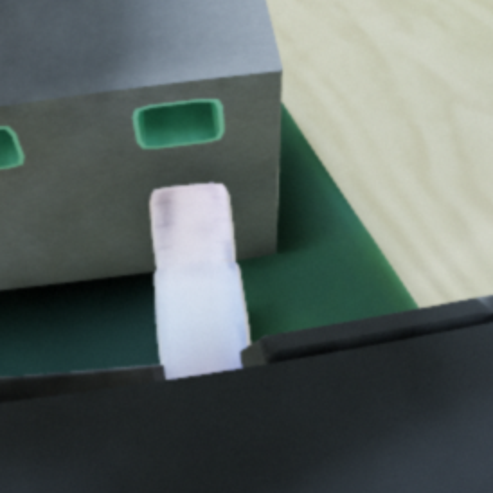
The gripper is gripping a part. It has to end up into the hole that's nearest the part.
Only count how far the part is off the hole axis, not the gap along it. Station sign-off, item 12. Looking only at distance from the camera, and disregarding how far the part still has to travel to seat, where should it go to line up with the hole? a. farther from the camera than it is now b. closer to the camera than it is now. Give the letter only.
b
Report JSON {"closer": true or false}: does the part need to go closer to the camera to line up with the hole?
{"closer": true}
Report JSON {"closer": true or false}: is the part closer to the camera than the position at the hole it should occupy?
{"closer": false}
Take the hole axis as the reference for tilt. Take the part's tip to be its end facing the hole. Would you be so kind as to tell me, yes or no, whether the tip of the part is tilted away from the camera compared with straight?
Yes
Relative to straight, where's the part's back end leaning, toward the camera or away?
It's leaning toward the camera.
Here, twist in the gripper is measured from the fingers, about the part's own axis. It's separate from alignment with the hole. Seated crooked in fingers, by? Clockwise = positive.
+5.7°
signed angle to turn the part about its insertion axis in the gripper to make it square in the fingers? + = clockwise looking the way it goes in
-5.7°
